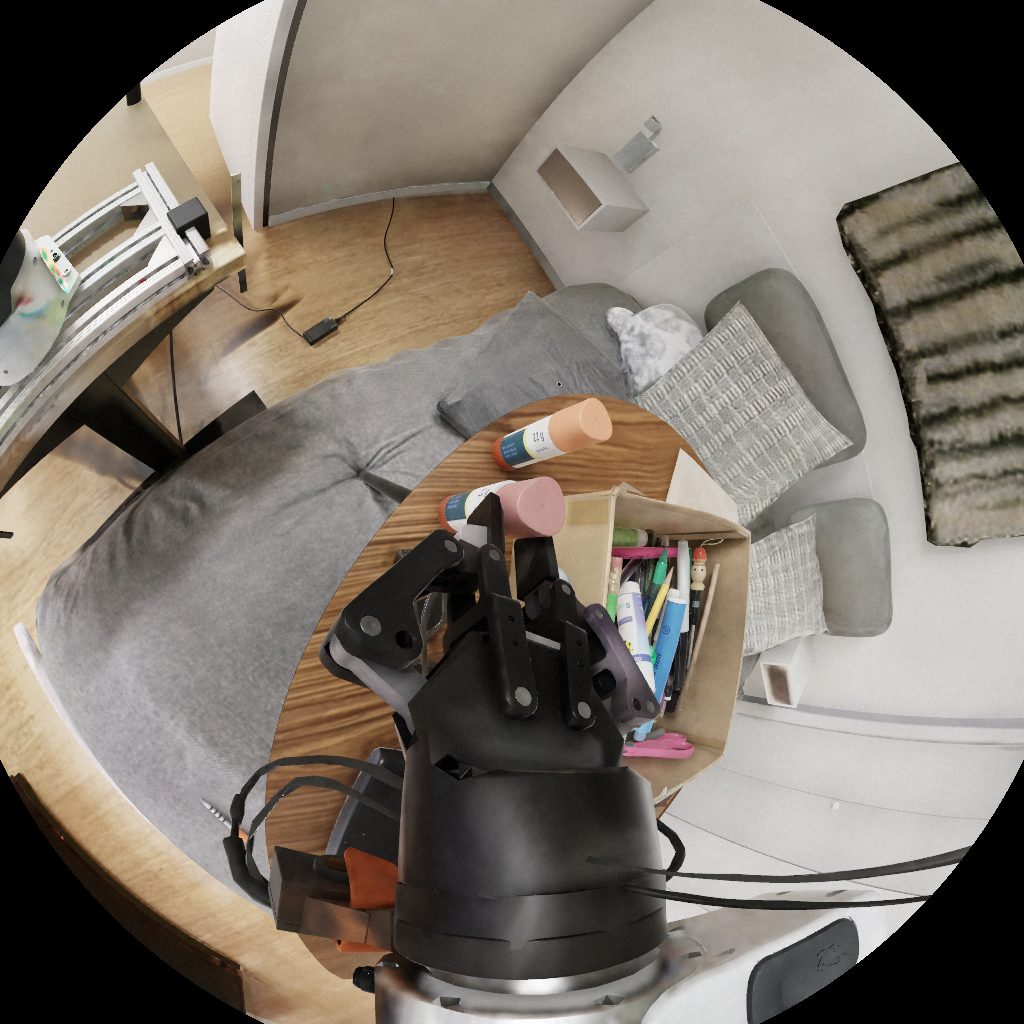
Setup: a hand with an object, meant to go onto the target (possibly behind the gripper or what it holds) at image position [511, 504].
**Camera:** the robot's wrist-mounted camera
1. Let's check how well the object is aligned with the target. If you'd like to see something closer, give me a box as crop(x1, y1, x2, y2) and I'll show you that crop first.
crop(440, 440, 590, 590)
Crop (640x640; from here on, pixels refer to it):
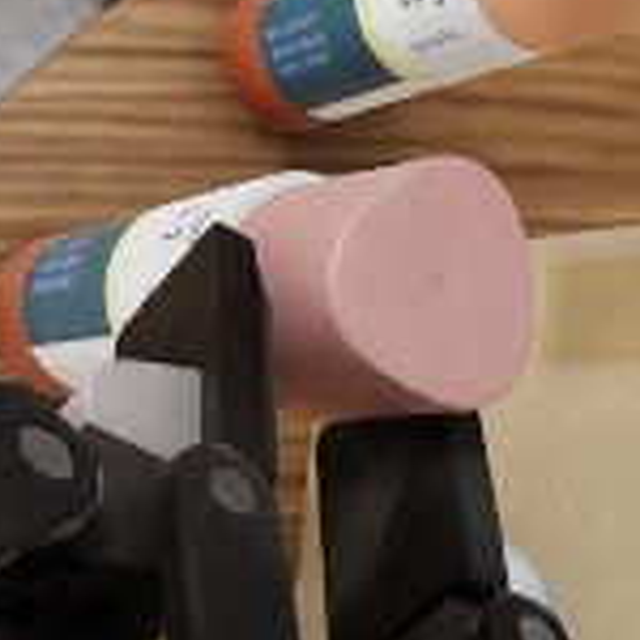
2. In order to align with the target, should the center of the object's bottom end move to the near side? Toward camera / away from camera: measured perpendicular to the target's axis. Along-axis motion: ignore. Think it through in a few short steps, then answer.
Leading end at (320, 302), target at (306, 275)
Gap along the axis ≈ 18.9 mm
Pushed straight on, it lands at (240, 313)
Its miss has a component of 71.3 px to the near side
Scale that way ≈ 6.75 px/mm
Offset = 71.3 / 6.75 = 10.6 mm
=> No
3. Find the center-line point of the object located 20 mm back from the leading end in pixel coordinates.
(420, 286)
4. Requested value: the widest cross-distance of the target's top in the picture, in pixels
208 px
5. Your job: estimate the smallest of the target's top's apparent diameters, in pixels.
175 px
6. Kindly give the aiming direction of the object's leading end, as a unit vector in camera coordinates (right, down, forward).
[-0.52, 0.08, 0.85]
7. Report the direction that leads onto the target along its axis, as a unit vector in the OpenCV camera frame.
[-0.53, 0.07, 0.85]
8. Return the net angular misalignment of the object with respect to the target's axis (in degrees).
0 deg
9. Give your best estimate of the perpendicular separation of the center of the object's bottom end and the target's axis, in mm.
11.1 mm
